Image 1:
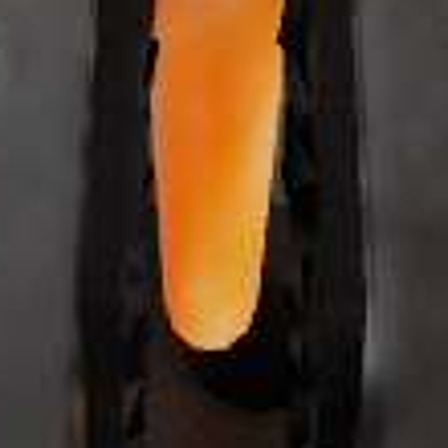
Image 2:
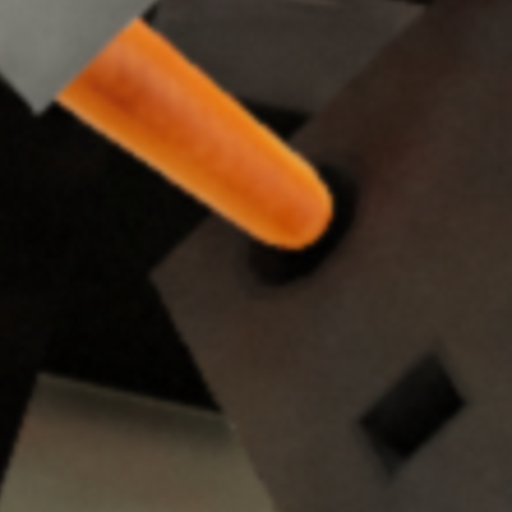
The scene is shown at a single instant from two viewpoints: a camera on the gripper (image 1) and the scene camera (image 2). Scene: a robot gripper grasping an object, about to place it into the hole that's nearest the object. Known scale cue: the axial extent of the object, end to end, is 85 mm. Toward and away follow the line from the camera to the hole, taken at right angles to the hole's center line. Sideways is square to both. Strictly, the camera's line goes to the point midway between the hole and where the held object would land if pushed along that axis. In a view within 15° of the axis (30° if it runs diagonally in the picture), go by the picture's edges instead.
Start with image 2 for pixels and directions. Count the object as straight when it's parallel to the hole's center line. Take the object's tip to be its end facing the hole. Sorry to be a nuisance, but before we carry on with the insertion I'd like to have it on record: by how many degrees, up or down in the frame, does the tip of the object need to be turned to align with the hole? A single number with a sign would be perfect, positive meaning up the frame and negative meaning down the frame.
-1.8°
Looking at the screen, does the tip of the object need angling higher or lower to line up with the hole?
Lower
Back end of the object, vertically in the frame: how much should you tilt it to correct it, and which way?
1.8°, up
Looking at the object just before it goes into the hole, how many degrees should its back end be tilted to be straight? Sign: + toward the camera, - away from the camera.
-4.3°
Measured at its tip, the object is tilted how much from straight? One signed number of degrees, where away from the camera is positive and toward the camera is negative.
+4.3°
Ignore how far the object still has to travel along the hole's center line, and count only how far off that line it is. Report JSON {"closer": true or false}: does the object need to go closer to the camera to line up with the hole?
{"closer": false}
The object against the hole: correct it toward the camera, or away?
away
